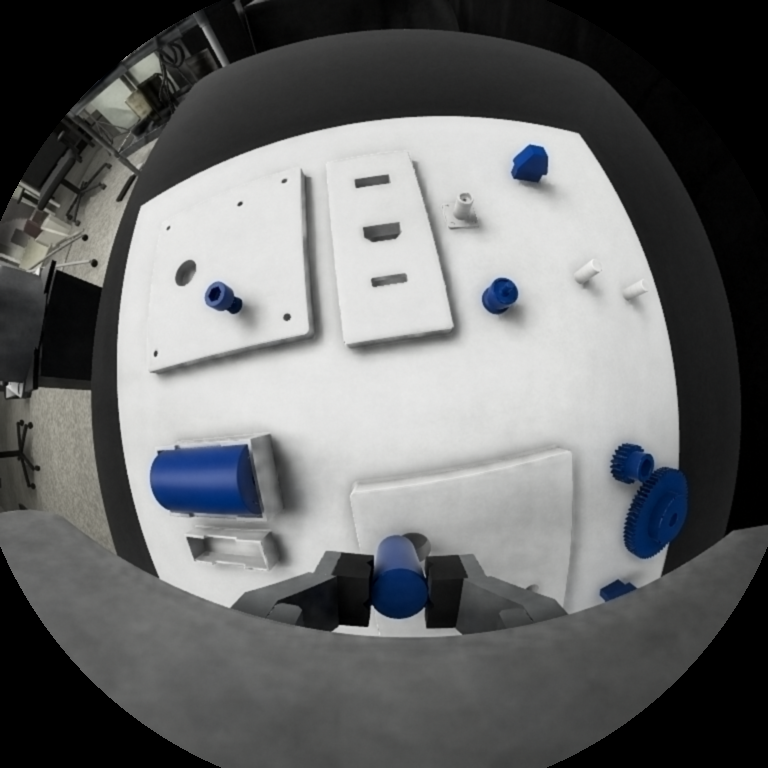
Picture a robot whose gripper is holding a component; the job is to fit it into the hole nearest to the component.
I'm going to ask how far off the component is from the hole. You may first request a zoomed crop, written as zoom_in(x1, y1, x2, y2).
zoom_in(280, 500, 470, 690)
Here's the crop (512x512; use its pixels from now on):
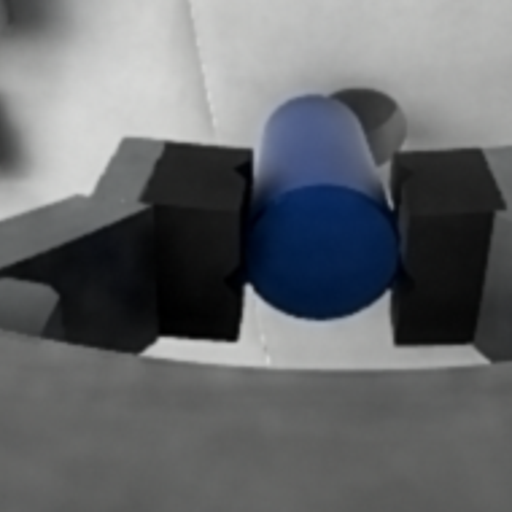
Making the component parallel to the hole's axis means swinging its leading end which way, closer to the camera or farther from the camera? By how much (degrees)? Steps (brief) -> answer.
If it were straight, the component would be seen about 30° from end-on
It's seen about 15° from end-on
Its rear end leans 30 - 15 = 15° closer to the camera, so its leading end points farther from the camera
Answer: closer, 15 degrees
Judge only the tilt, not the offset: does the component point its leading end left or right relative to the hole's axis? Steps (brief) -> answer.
Leading end at [312, 141]
30 mm back along its center line: [317, 199]
If it were straight, that would be at [309, 252]
The difference has a component of 10.0 px right
At about 8.12 px/mm, that's 10.0 / 8.12 = 1.2 mm
Its rear end leans asin(1.2 / 30) = 2° that way, so its leading end points left
Answer: left
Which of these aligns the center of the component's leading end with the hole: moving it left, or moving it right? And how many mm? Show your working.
Leading end at [312, 141], hole at [356, 131]
Gap along the axis ≈ 5.8 mm
Pushed straight in, it lands at [313, 124]
Its miss has a component of 43.6 px left
Scale that way ≈ 6.02 px/mm
Offset = 43.6 / 6.02 = 7.2 mm
Answer: right, 7.2 mm
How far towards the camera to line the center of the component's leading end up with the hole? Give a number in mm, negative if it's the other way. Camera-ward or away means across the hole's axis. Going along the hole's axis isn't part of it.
-1.8
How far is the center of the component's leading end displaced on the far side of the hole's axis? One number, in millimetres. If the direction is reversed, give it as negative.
-1.8
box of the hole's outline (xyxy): [306, 88, 407, 172]
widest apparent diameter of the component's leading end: 101 px
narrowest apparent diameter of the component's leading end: 92 px
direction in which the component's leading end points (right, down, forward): [0.02, 0.32, 0.95]
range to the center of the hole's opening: 13.6 cm
